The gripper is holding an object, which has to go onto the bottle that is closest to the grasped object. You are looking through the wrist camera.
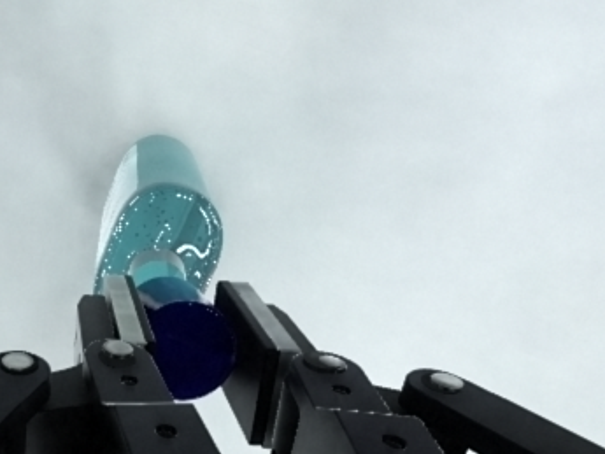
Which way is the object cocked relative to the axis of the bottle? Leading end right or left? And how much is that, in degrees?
left, 8 degrees
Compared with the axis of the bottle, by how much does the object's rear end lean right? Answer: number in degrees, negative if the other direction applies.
8
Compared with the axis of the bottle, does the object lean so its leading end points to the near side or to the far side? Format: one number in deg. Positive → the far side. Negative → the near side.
7
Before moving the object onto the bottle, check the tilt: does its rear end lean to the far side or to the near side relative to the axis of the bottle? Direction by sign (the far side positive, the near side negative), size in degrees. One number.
-7
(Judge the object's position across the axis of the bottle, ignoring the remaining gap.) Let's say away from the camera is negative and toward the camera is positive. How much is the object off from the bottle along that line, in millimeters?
-6.3 mm
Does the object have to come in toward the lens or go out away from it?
in
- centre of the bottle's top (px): (156, 274)
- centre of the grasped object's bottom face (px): (164, 318)
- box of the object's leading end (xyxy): [121, 275, 208, 359]
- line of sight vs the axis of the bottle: 20 degrees
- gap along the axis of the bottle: 1.55 cm
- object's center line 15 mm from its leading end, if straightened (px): (167, 343)
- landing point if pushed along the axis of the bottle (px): (162, 295)
